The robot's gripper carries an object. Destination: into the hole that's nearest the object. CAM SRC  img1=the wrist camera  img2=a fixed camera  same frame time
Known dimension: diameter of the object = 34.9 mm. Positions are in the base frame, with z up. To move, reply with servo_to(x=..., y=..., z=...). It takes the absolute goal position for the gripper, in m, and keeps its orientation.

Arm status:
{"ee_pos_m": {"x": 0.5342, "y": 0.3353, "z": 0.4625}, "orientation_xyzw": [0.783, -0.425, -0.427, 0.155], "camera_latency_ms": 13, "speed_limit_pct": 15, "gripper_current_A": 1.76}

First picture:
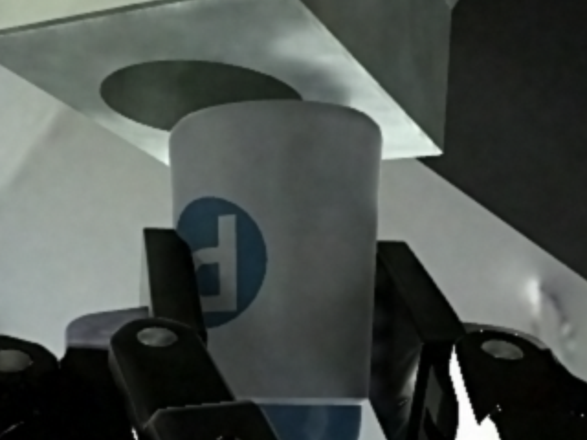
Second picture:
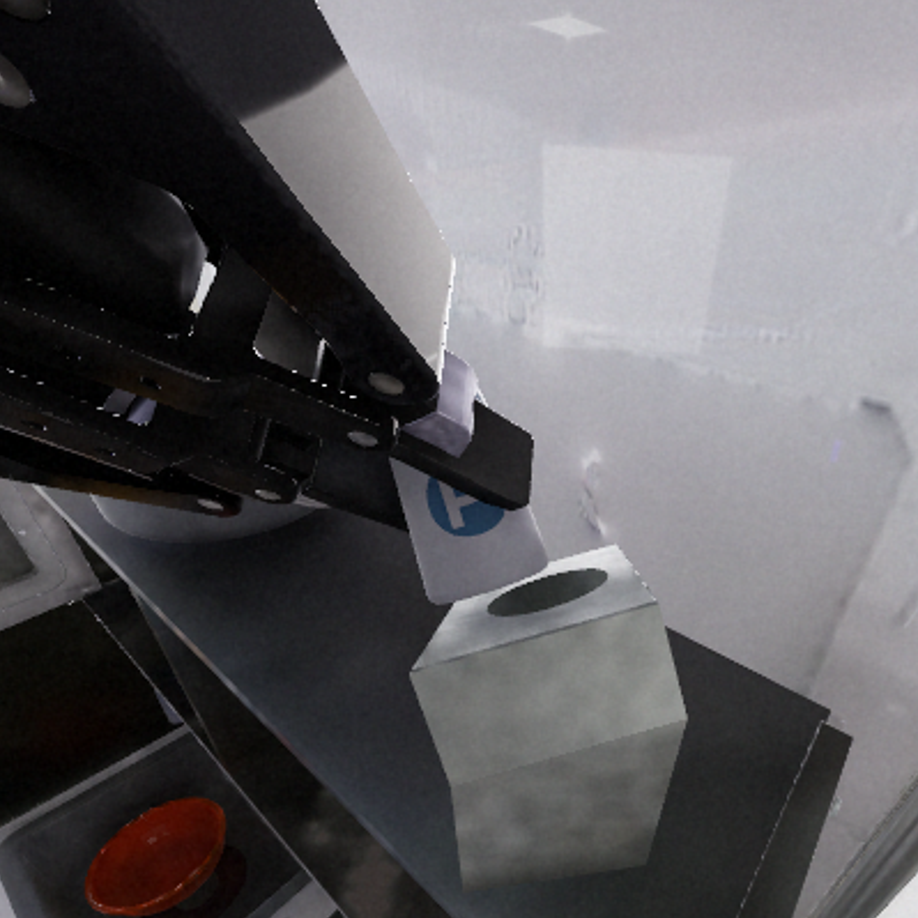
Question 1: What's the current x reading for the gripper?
0.5342 m
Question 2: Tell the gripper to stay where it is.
servo_to(x=0.5342, y=0.3353, z=0.4625)
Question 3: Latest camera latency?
13 ms
